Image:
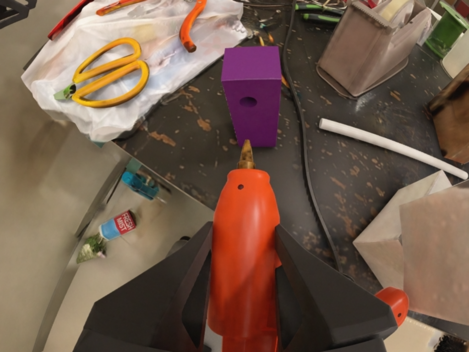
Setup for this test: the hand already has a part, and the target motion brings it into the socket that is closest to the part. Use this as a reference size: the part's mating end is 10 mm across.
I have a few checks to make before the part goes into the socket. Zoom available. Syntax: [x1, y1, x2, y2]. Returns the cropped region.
[170, 80, 340, 250]
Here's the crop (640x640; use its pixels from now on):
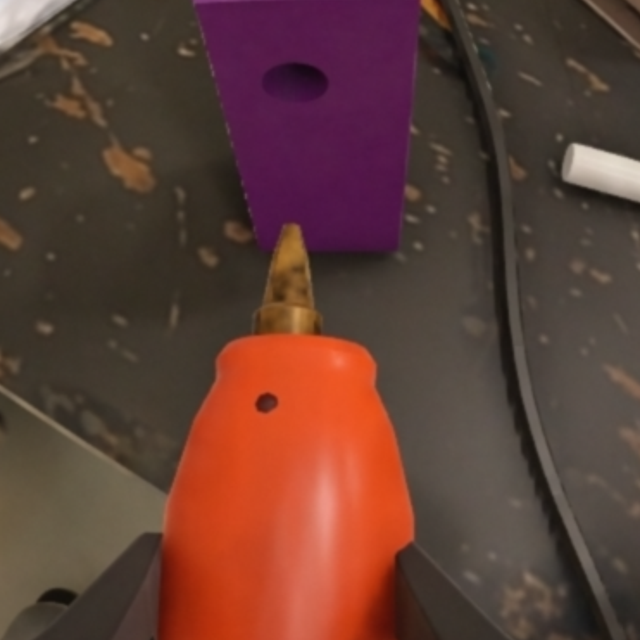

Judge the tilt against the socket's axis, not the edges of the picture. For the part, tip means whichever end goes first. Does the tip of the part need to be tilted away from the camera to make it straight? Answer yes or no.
yes

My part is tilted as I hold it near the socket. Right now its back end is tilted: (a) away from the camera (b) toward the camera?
a

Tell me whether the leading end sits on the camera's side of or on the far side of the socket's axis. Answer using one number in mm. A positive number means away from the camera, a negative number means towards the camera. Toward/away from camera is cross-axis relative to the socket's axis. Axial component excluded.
-2.5

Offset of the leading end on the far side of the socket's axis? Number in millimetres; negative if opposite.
-2.5
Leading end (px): (291, 226)
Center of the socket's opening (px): (295, 83)
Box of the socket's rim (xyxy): [261, 62, 328, 102]
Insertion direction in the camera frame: [0.05, -0.95, 0.30]
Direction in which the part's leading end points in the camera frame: [0.06, -0.97, 0.22]
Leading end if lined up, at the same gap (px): (290, 233)
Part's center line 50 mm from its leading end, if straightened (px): (278, 569)
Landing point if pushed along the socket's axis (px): (295, 74)
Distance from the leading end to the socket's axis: 2.5 mm
